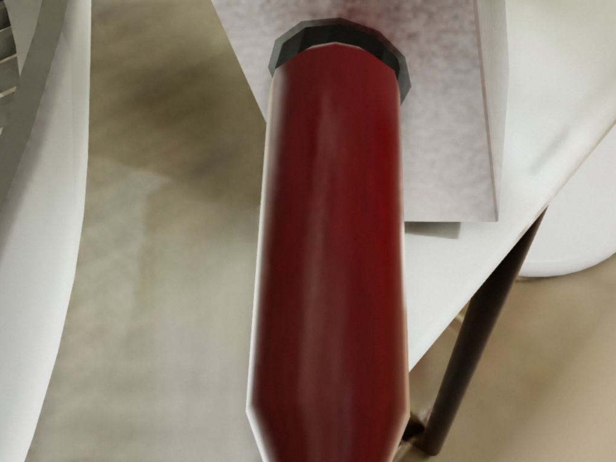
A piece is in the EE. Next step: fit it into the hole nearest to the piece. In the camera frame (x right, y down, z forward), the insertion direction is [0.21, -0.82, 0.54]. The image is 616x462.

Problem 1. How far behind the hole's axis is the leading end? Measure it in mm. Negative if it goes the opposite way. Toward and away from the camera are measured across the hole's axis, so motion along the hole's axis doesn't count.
-2.5

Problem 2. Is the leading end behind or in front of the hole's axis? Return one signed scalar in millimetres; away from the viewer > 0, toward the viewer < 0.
-2.5

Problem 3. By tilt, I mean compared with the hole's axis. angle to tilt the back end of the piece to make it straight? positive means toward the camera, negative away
+5.8°

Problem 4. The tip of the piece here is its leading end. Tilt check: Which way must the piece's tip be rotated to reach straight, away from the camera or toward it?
The tip must be rotated 5.8° away from the camera.
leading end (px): (334, 71)
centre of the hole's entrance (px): (338, 76)
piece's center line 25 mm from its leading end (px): (331, 206)
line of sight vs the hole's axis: 44.4°
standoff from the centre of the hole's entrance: 1.6 mm
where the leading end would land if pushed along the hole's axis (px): (336, 64)
